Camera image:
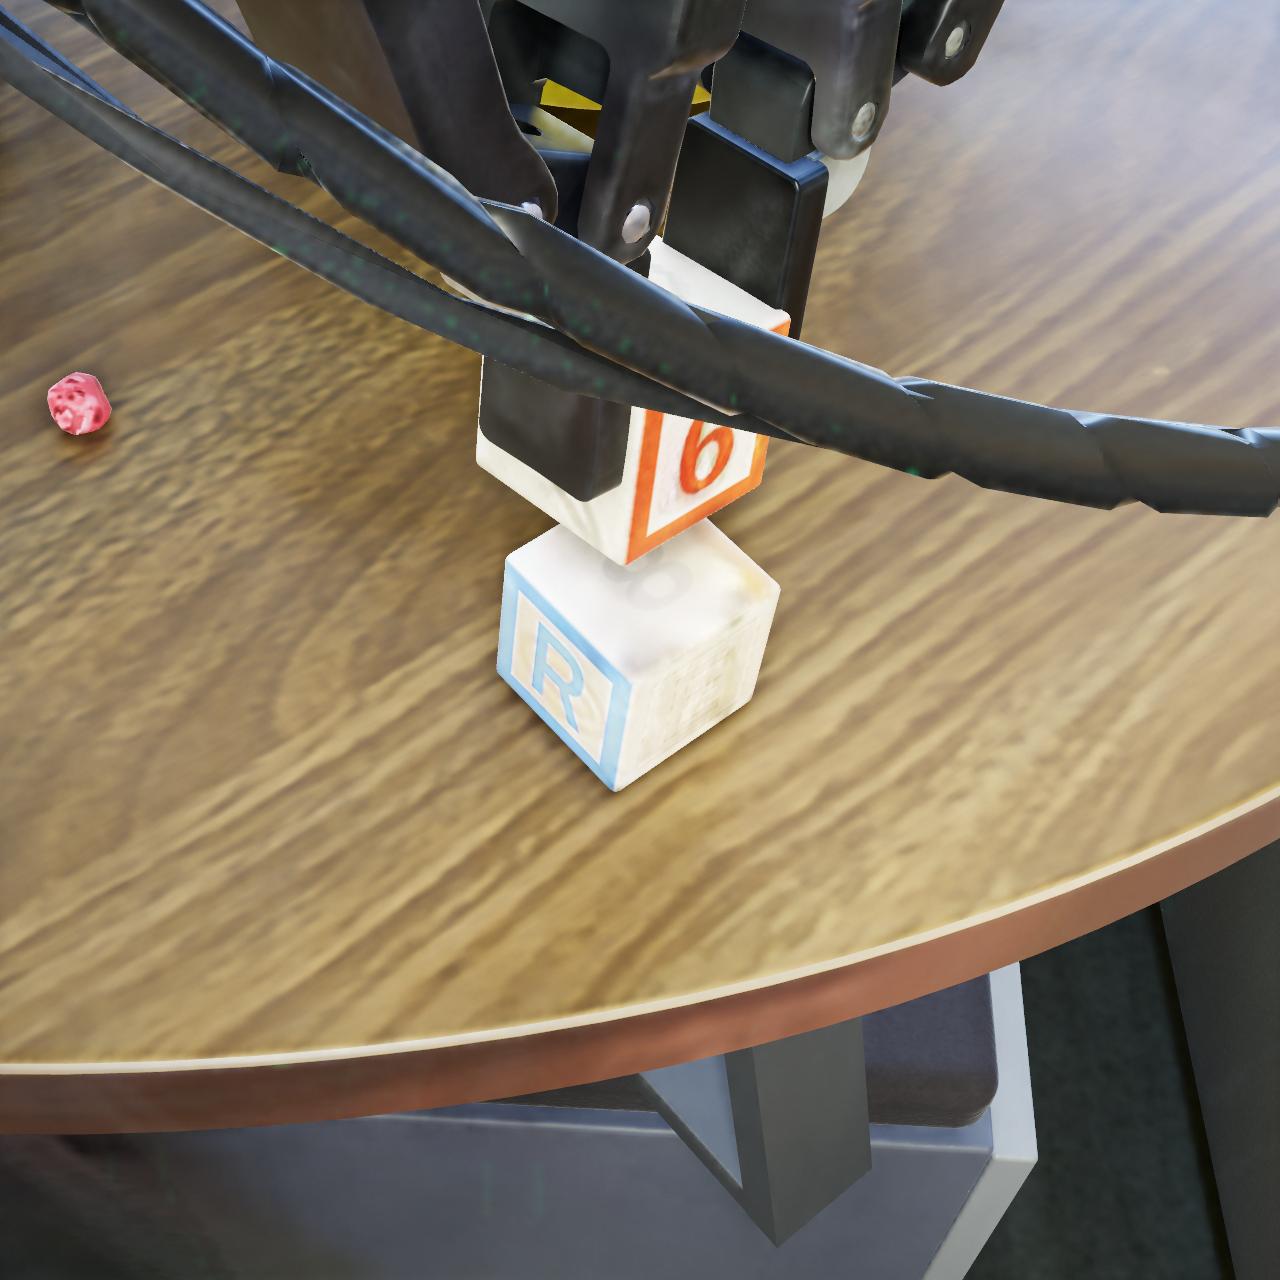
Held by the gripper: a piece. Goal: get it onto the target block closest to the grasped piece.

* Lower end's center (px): [618, 475]
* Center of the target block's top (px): [644, 570]
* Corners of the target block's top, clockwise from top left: [501, 555], [652, 463], [786, 585], [634, 686]
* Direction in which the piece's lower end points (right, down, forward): [-0.11, 0.74, 0.67]
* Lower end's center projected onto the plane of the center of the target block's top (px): [615, 505]

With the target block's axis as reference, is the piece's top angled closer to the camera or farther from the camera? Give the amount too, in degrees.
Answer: Farther, 11°

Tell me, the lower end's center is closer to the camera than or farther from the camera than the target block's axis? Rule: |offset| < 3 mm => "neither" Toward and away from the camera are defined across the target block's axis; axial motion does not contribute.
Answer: Farther

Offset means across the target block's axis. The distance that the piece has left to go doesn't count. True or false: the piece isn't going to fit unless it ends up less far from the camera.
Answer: True

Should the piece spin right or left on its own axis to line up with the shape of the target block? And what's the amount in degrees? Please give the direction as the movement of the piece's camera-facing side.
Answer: Left, 4°

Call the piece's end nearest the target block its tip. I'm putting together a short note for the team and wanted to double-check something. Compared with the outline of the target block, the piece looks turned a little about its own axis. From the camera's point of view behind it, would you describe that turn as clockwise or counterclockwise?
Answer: Counterclockwise
